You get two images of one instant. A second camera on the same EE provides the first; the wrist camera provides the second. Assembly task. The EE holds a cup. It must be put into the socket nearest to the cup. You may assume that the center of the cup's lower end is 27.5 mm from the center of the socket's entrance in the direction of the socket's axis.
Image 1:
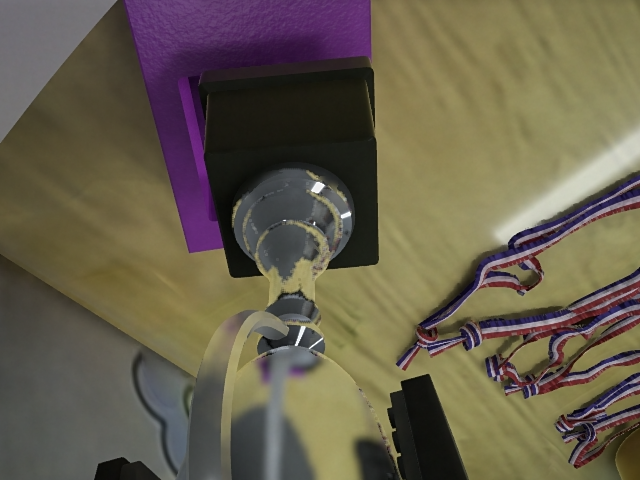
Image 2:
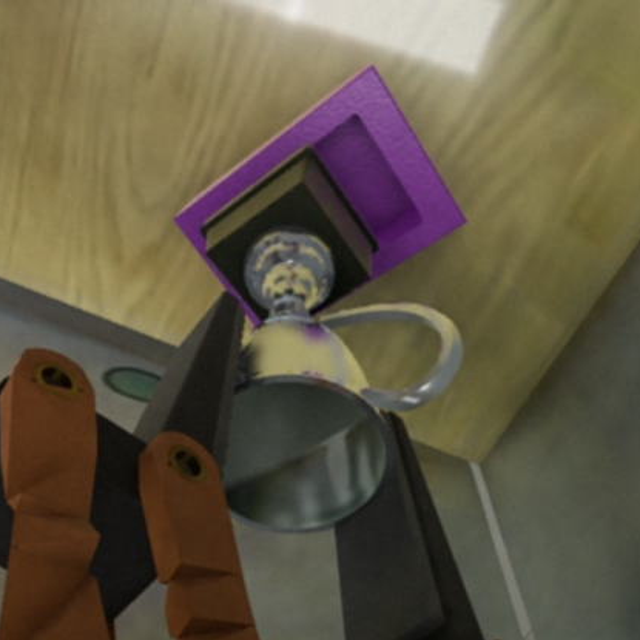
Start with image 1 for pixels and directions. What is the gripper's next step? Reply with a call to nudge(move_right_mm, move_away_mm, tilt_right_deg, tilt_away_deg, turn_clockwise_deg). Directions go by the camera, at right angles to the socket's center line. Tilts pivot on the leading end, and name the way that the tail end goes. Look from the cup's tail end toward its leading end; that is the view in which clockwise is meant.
nudge(-7.8, 14.2, 5, 0, 0)

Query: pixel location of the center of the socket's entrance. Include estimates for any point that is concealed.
(269, 146)

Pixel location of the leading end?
(294, 145)

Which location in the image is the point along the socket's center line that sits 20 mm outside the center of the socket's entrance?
(275, 176)

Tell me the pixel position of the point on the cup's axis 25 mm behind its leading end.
(296, 192)

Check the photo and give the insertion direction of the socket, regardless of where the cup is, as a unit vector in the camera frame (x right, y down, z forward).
[-0.15, -0.61, 0.78]

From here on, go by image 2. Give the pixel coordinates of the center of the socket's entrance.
(331, 209)

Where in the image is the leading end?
(289, 232)

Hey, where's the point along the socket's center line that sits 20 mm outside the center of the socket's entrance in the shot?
(331, 220)

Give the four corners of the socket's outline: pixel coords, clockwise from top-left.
(241, 197), (356, 111), (425, 221), (310, 293)

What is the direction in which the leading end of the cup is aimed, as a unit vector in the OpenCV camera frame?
[0.10, -0.52, 0.85]

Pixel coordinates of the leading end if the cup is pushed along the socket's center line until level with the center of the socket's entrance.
(294, 216)

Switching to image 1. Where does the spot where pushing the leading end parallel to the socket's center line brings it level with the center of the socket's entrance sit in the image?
(284, 104)

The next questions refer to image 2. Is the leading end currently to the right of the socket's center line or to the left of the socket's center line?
left

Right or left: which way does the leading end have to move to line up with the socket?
right
